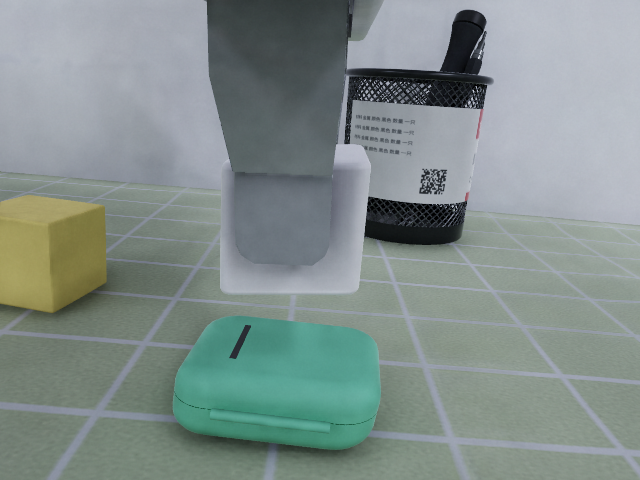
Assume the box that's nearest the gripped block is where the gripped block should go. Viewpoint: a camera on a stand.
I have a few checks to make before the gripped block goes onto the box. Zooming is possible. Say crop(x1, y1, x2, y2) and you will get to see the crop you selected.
crop(150, 140, 450, 440)
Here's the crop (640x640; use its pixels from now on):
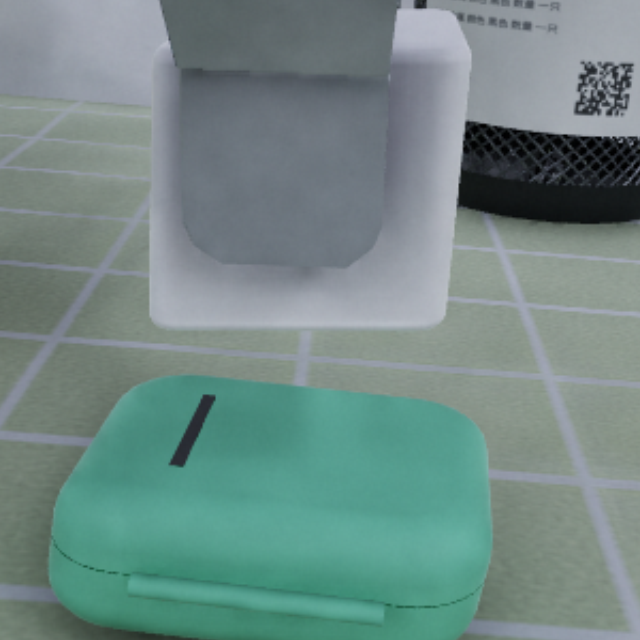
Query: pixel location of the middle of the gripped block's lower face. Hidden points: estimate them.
(305, 282)
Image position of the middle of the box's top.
(292, 438)
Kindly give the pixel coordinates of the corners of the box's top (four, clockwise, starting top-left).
(146, 362), (473, 397), (481, 536), (66, 489)
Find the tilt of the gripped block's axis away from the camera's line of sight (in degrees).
69
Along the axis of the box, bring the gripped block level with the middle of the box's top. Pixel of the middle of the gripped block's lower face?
(293, 439)
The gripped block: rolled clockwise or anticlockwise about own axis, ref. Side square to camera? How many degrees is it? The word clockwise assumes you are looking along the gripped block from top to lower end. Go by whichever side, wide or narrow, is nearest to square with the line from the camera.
5° clockwise
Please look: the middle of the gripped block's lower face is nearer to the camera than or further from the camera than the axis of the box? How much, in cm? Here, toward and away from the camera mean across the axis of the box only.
0.04 cm nearer
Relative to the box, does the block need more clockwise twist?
Yes.
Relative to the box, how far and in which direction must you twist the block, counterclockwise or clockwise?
Twist it 2° clockwise.
